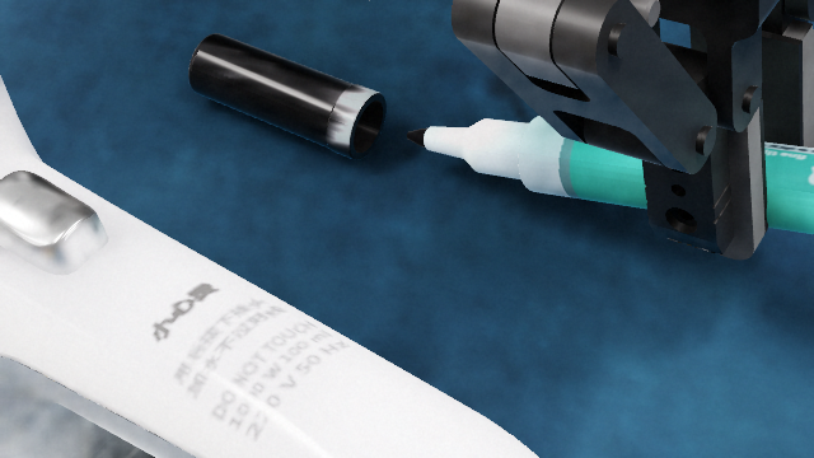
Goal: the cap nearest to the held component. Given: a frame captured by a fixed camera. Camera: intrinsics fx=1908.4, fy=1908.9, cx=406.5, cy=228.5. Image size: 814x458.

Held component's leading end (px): x=408, y=135
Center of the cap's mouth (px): x=368, y=127
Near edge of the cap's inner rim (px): x=357, y=122
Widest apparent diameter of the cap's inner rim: 56 px
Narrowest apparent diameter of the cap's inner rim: 23 px
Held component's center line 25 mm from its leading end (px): x=503, y=148
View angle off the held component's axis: 54°

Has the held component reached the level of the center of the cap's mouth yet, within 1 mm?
No
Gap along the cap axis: 10.5 mm
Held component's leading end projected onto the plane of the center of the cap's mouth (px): x=368, y=119

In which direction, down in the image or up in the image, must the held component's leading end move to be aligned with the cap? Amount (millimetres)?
Down, 1.5 mm

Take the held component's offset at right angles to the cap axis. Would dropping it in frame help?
Yes

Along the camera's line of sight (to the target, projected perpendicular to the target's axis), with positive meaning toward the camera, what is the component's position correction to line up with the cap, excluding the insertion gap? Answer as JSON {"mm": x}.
{"mm": -1.6}

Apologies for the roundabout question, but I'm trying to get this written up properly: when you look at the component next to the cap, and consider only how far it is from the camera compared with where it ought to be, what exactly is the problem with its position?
It's too close to the camera

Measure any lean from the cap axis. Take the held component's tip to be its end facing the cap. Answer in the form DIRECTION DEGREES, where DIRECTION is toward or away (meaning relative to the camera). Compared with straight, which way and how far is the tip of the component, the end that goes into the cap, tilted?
away 15

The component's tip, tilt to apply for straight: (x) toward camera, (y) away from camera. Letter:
x

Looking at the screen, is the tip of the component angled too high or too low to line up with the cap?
Too low

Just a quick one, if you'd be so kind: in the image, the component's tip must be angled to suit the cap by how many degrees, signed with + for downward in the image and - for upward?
-11°
